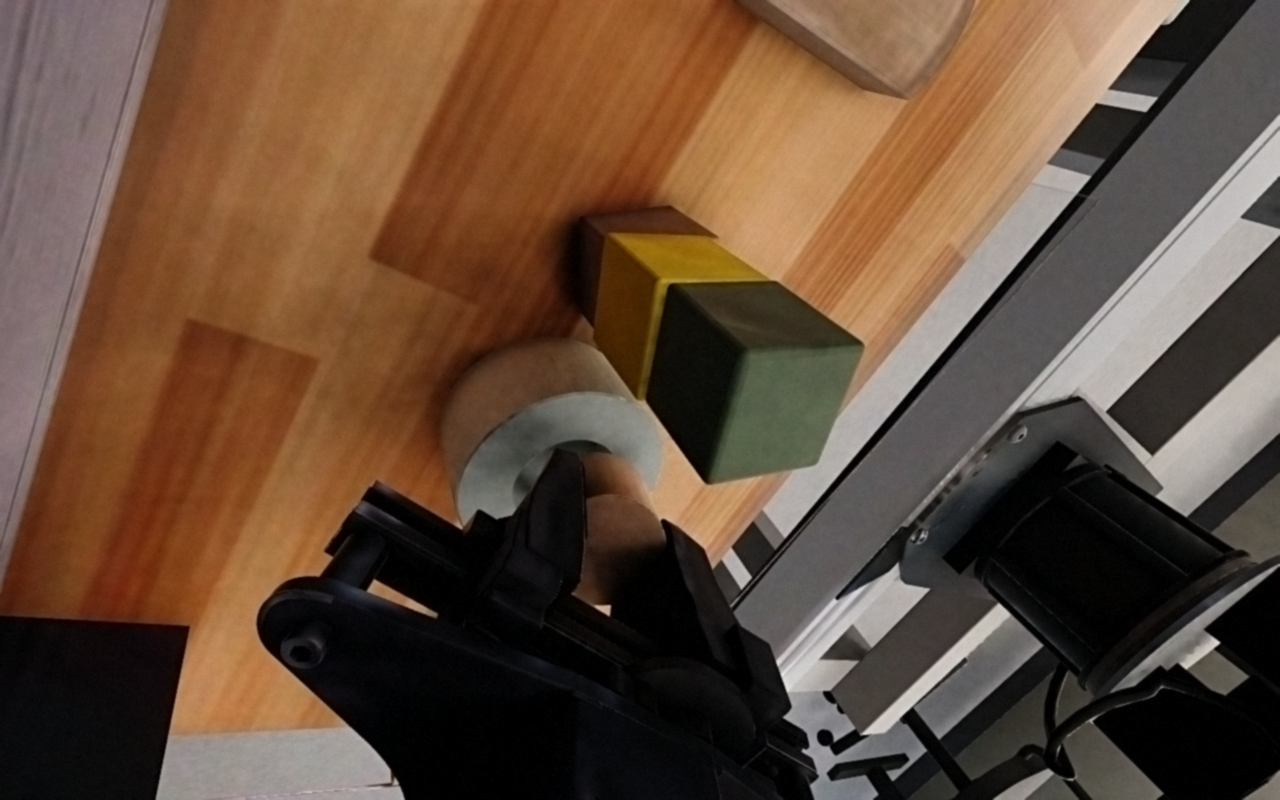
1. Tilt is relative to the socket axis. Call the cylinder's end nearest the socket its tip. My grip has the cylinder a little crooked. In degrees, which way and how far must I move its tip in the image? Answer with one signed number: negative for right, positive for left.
7.9°
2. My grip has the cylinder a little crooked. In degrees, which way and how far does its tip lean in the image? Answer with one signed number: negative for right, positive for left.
-7.9°
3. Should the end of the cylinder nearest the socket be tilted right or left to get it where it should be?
left
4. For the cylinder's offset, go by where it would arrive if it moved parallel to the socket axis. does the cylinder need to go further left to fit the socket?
yes
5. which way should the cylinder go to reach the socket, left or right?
left
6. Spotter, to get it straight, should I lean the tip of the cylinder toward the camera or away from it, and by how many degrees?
Toward the camera, 24.5°
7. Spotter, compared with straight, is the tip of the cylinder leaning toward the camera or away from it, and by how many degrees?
Away from the camera, 24.5°
